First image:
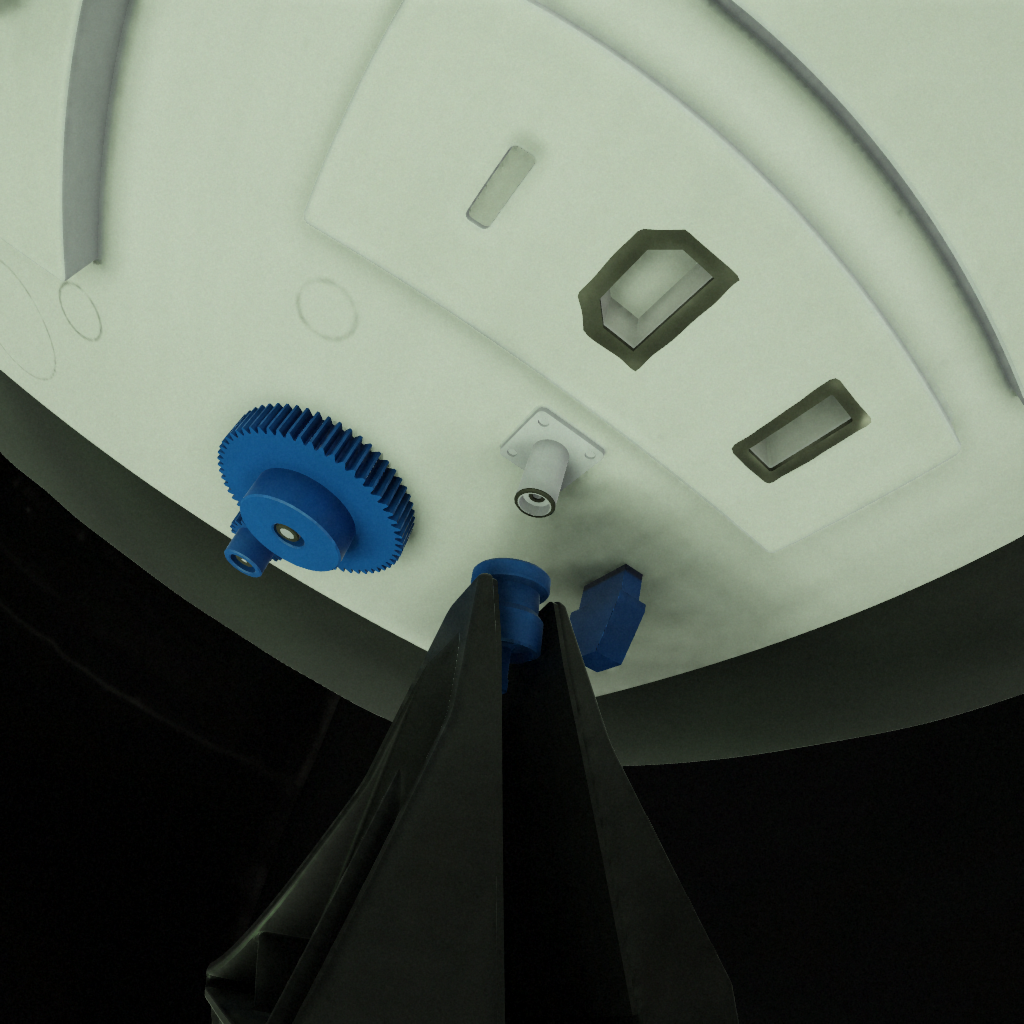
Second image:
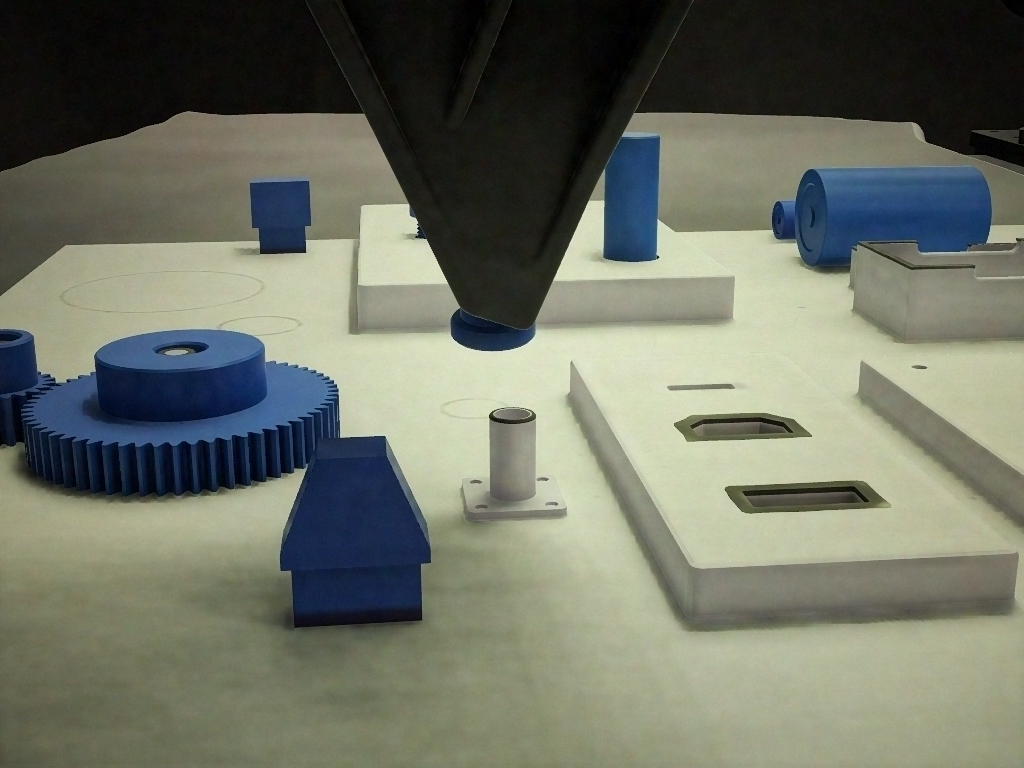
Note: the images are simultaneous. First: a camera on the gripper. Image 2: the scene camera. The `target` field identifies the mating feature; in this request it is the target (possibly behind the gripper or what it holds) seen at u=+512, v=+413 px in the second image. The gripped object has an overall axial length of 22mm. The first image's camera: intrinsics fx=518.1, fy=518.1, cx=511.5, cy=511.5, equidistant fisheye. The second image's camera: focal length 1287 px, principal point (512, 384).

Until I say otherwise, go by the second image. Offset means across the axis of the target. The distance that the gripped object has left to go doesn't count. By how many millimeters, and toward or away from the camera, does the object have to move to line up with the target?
1.9 mm away from the camera.

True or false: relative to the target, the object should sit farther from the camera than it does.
True

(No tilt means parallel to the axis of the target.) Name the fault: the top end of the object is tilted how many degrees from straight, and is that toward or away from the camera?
10 degrees toward the camera

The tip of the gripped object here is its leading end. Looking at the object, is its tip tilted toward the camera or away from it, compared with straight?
away

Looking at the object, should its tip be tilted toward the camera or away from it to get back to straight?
toward

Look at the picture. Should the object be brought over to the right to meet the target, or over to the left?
right

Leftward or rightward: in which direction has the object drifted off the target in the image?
Leftward

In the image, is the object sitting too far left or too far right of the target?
Left
